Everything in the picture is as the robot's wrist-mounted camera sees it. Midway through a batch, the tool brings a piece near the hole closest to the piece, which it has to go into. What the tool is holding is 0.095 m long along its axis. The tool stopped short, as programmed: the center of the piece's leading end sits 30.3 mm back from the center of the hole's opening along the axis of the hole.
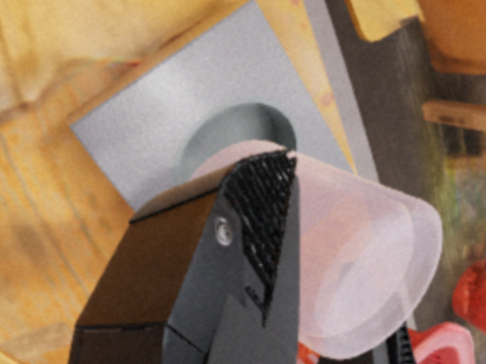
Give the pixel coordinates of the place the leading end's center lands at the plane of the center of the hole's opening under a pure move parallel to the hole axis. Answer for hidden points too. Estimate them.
[216, 184]
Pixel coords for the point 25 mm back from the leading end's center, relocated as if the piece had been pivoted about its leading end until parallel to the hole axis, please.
[265, 225]
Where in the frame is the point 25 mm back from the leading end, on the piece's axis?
[268, 221]
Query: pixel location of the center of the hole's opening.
[240, 163]
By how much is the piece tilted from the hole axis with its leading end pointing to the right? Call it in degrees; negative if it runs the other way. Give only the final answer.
-4
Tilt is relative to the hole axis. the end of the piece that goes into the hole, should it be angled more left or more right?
right
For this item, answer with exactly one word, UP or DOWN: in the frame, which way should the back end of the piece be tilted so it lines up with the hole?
DOWN
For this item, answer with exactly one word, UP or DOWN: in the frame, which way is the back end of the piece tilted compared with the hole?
UP
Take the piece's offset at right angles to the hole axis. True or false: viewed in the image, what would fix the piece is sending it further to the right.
True
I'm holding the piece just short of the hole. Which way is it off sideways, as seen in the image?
Left.
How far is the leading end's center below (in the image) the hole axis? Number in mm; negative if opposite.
10.2
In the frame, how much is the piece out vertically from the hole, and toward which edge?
10.2 mm, toward the bottom edge
